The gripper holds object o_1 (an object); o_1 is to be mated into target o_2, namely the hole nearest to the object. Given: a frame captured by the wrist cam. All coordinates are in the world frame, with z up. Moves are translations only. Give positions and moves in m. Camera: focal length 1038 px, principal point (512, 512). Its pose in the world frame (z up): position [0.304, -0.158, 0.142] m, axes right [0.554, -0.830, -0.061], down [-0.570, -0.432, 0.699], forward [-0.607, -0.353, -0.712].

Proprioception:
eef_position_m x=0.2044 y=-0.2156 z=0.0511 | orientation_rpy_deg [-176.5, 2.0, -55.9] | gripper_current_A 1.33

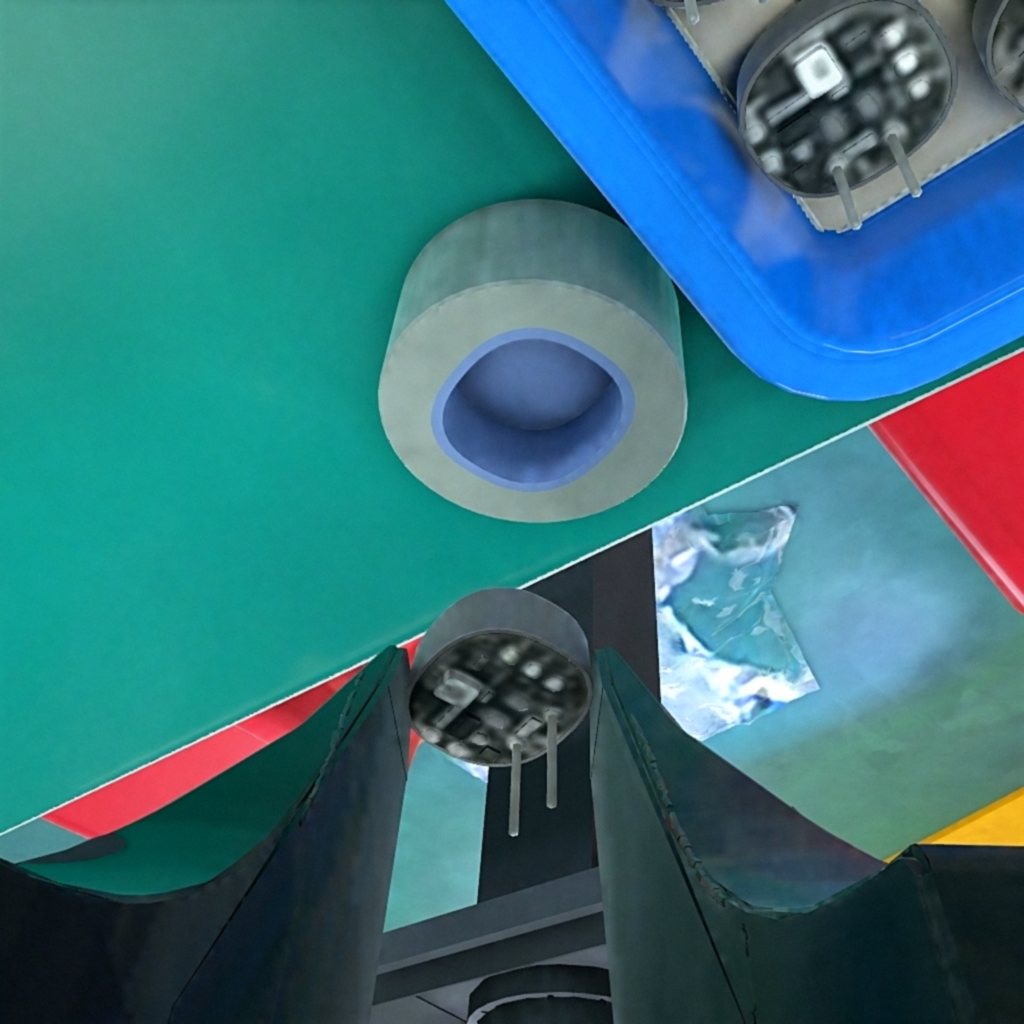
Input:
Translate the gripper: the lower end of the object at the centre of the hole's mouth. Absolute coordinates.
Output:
x=0.2218 y=-0.2074 z=0.0180
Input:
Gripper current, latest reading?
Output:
1.33 A
